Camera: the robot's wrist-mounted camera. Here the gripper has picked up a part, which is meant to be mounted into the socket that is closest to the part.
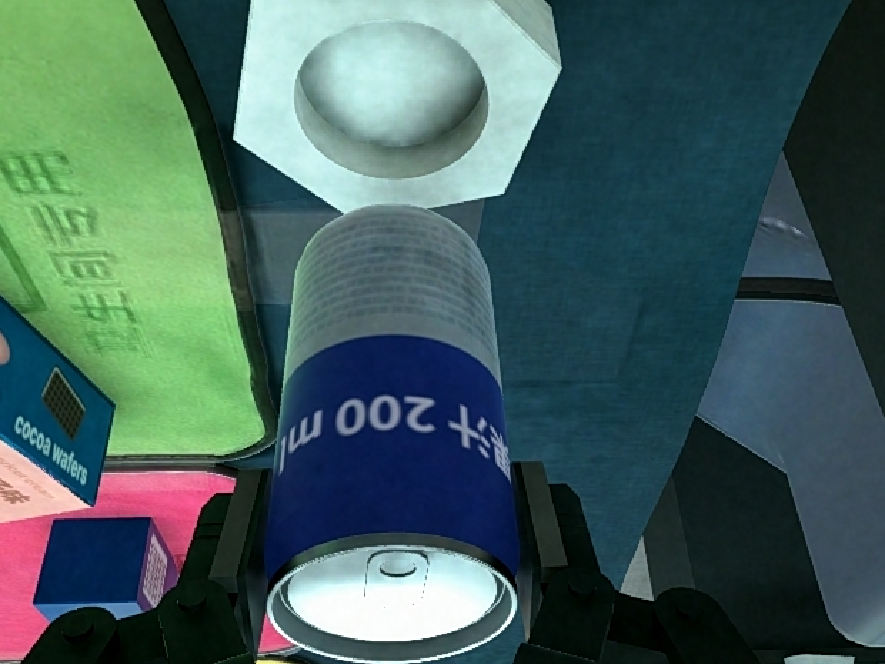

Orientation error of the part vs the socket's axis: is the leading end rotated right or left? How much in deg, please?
0°

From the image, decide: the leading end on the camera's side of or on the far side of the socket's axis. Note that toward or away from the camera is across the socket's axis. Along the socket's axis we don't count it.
far side

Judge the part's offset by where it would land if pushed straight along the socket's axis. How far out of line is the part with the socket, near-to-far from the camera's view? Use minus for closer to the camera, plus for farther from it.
+29.1 mm

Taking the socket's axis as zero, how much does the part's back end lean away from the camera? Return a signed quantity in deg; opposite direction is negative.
-6

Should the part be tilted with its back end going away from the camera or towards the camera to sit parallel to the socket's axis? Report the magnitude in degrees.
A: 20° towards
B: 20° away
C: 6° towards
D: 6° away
D

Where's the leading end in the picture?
(393, 267)

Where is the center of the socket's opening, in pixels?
(392, 106)

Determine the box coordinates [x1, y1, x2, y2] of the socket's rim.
[294, 19, 488, 179]

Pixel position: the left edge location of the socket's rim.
(293, 102)

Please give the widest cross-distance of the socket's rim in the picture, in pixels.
195 px

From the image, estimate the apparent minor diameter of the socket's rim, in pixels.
159 px

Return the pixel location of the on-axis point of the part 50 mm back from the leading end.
(392, 404)

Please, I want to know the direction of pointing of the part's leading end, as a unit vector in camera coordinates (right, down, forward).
[-0.04, -0.73, 0.68]

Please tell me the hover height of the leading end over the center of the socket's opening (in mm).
34.5 mm

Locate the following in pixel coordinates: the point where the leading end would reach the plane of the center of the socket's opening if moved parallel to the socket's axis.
(394, 183)

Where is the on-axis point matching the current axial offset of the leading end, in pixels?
(390, 191)
